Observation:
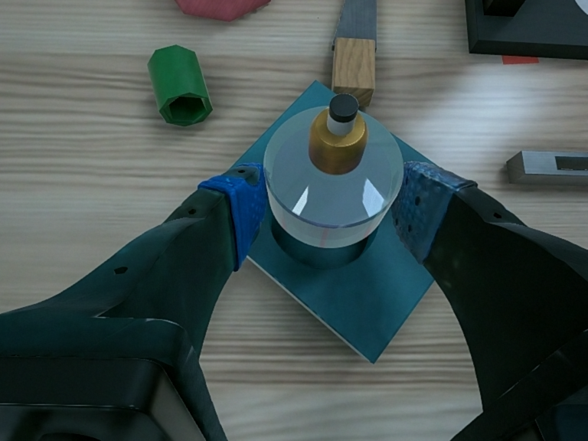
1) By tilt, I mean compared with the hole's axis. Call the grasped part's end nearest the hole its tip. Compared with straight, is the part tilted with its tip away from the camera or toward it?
It's tilted with its tip toward the camera.
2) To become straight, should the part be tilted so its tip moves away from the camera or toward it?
It should be tilted so its tip moves away from the camera.
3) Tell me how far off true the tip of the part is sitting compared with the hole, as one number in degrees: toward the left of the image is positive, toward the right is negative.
-1.8°
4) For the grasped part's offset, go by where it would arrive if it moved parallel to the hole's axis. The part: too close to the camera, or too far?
Too far
